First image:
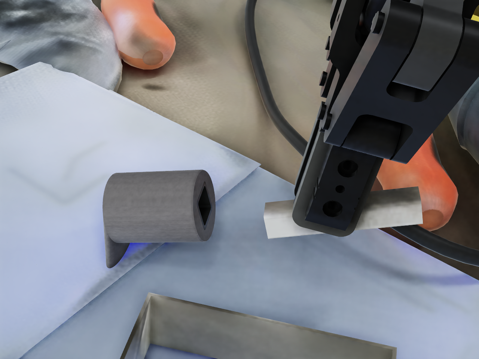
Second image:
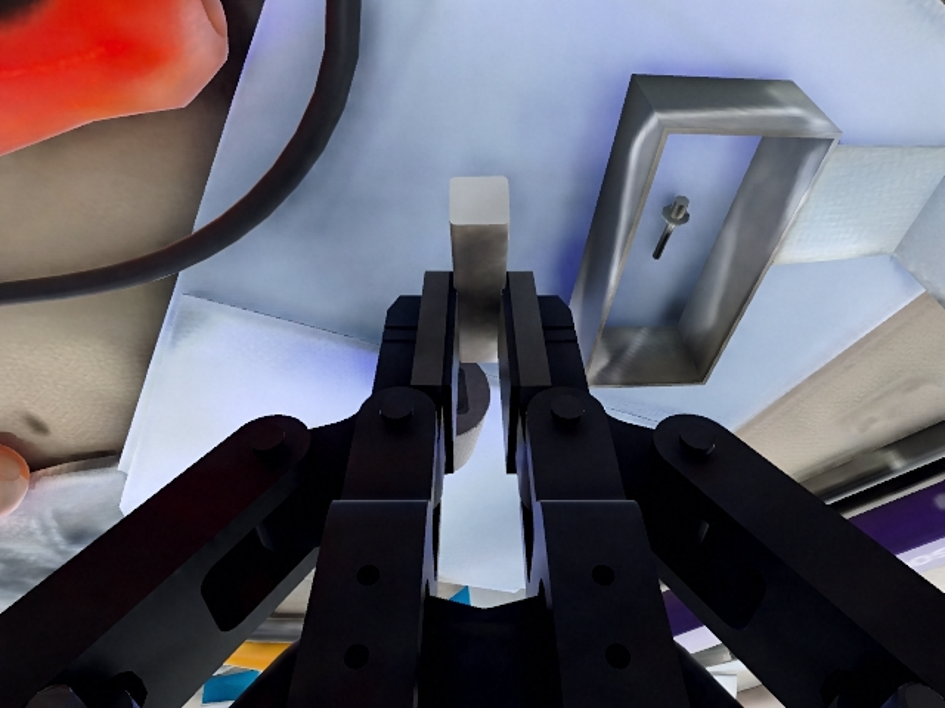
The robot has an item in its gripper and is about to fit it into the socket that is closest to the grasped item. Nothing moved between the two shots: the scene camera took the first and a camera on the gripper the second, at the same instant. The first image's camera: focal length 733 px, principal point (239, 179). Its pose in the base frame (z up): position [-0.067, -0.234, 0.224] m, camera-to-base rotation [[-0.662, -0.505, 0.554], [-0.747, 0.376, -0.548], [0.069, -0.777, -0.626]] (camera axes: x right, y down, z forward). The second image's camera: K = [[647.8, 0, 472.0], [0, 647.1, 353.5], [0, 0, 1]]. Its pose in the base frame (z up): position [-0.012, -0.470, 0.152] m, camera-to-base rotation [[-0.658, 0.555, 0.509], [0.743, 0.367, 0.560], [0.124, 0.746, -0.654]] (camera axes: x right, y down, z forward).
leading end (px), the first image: (266, 220)
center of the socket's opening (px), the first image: (204, 205)
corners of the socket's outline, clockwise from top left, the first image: (204, 184), (211, 207), (204, 226), (197, 203)
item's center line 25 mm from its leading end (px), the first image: (336, 213)
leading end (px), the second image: (479, 343)
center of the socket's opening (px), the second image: (441, 391)
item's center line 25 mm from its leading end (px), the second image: (479, 290)
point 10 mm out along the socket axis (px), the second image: (444, 376)
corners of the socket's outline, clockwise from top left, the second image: (419, 374), (459, 371), (464, 409), (422, 412)
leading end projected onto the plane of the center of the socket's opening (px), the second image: (469, 385)
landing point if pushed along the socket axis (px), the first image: (200, 221)
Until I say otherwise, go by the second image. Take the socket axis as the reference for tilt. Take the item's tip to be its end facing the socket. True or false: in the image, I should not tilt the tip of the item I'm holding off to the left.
False
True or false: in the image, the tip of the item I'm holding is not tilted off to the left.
True
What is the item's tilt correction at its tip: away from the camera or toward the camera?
The tip needs 2° toward the camera.
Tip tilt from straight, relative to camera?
2° away from the camera.
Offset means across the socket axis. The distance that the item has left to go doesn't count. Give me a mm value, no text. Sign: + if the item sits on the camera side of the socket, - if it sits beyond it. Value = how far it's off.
-3
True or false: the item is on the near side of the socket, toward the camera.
False
